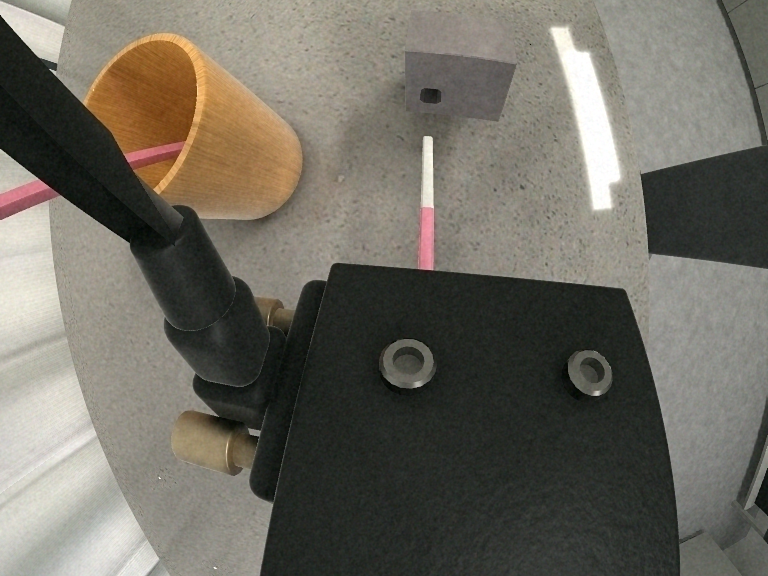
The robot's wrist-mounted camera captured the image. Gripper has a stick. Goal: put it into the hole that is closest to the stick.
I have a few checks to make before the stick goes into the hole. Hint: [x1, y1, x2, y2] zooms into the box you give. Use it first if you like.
[370, 60, 490, 180]
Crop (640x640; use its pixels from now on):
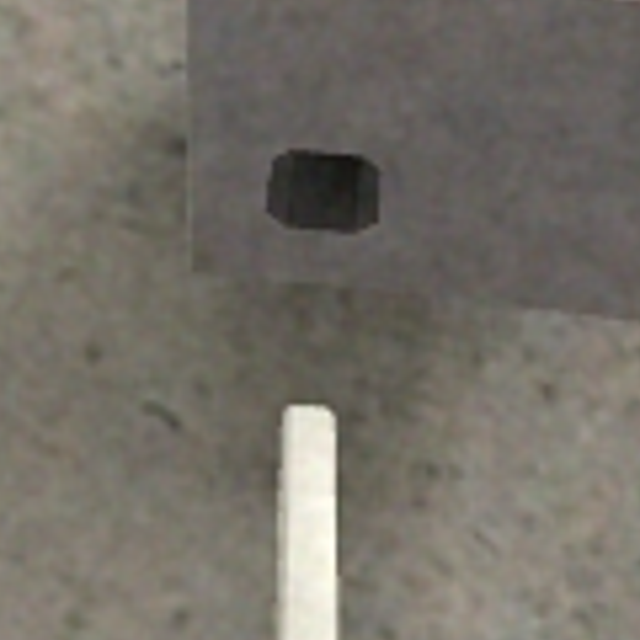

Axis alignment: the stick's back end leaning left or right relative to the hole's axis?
right

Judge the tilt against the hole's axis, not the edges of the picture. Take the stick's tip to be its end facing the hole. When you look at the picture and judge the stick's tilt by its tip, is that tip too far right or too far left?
The tip is too far left.

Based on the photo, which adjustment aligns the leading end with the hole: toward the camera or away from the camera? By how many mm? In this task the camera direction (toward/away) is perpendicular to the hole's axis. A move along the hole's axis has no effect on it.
toward, 5.7 mm

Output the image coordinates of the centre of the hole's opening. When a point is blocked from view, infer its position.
(323, 192)

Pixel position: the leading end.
(307, 415)

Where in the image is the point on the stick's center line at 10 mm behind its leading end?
(307, 502)

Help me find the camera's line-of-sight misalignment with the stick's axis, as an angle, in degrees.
52.2°

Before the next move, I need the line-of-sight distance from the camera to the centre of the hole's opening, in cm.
19.4 cm

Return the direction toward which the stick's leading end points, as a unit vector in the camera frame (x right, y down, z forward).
[0.06, -0.97, 0.24]

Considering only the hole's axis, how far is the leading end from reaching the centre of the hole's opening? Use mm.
24.1 mm

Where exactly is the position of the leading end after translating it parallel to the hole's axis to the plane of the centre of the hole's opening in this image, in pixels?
(322, 231)

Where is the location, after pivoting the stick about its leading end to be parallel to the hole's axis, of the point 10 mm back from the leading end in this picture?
(300, 501)
